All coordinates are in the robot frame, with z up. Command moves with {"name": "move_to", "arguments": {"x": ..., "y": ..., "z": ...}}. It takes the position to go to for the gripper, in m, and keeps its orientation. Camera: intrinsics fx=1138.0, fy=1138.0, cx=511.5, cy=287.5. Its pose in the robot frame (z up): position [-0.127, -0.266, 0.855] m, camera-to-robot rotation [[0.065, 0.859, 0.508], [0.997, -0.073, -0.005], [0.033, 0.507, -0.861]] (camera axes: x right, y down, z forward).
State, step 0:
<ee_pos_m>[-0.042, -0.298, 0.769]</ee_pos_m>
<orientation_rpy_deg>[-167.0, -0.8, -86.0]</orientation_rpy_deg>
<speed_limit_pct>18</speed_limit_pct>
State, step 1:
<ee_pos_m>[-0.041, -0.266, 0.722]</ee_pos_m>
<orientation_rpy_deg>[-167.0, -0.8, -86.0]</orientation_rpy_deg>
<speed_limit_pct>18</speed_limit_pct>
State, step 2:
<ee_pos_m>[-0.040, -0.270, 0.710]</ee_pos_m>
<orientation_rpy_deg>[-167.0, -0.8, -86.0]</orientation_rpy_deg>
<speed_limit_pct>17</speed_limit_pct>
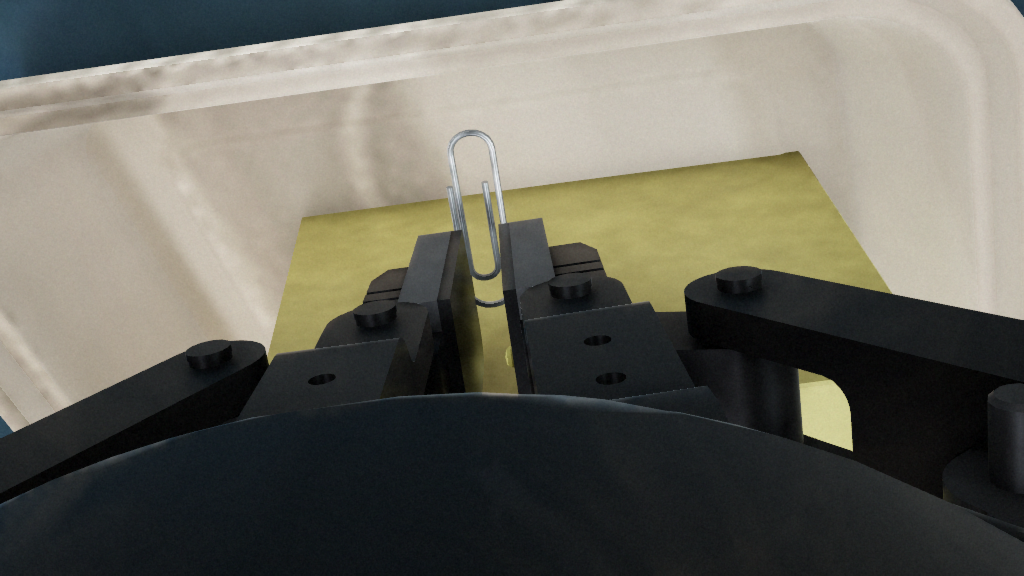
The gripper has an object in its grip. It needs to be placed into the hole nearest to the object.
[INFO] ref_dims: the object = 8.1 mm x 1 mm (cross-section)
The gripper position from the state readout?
[-0.040, -0.270, 0.710]
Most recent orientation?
[-167.0, -0.8, -86.0]
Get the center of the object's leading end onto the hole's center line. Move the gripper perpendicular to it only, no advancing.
{"name": "move_to", "arguments": {"x": -0.040, "y": -0.263, "z": 0.707}}
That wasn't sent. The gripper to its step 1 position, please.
{"name": "move_to", "arguments": {"x": -0.041, "y": -0.266, "z": 0.722}}
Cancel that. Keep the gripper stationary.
{"name": "move_to", "arguments": {"x": -0.040, "y": -0.270, "z": 0.710}}
